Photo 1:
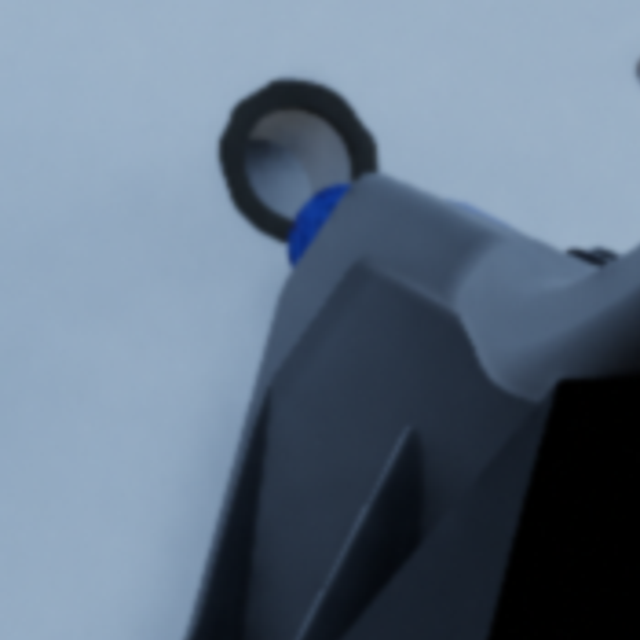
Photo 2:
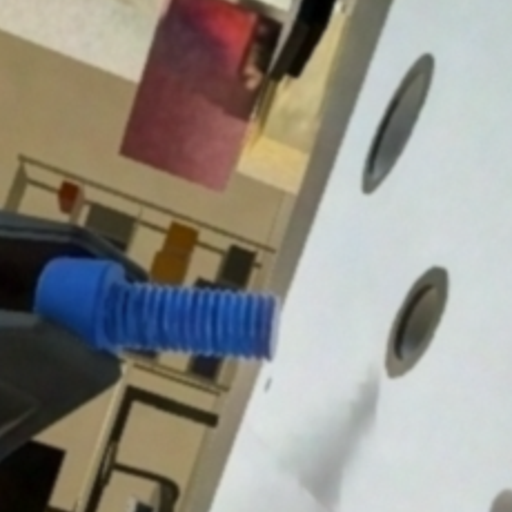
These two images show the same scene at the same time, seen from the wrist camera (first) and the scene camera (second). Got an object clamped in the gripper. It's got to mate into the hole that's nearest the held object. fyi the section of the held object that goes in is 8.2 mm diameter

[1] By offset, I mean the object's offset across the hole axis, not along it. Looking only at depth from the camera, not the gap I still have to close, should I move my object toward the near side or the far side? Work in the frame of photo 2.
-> Toward the near side.

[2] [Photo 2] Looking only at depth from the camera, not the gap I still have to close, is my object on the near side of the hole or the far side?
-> It's on the far side.

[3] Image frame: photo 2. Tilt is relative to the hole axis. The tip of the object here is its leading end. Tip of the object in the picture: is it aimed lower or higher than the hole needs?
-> higher

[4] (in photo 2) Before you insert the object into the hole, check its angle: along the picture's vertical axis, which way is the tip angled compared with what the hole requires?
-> Up

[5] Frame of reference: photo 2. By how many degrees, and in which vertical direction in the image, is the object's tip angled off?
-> 15° up

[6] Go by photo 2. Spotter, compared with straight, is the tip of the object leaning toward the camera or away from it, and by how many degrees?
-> Toward the camera, 18°

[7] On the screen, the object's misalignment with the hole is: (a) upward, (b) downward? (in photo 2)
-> (b) downward
